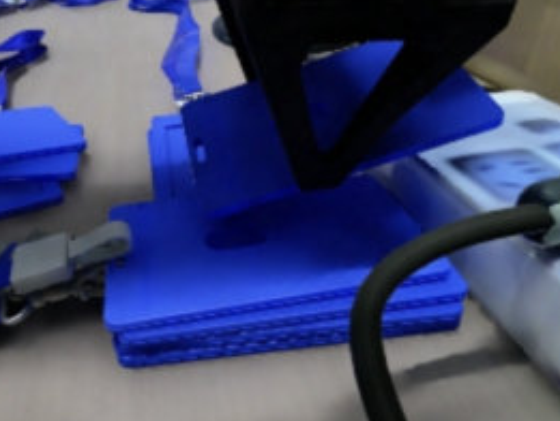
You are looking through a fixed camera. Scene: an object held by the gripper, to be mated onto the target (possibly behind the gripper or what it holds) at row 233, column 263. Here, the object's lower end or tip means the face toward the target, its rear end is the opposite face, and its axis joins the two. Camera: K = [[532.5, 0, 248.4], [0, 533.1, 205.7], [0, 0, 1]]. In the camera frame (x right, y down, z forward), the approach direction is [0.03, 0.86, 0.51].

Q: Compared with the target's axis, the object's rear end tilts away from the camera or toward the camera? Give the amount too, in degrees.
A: Toward, 17 degrees
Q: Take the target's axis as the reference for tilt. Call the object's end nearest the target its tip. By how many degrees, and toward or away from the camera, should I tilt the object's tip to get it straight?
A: 17 degrees, toward the camera.
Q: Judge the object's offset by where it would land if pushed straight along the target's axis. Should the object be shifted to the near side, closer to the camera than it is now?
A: Yes
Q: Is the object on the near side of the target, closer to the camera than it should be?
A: No
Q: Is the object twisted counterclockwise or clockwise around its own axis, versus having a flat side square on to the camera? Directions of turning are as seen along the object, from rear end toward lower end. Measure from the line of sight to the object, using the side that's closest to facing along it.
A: Counterclockwise
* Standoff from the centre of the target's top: 0.0275 m
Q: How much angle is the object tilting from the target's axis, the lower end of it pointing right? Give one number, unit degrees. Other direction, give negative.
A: 10
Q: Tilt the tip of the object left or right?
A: Left
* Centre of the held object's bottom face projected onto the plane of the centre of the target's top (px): x=322, y=180
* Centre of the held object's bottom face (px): x=325, y=117
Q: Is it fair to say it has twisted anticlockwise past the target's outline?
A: No
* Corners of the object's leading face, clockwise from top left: x=181, y=112, x=422, y=33, x=508, y=125, x=204, y=223
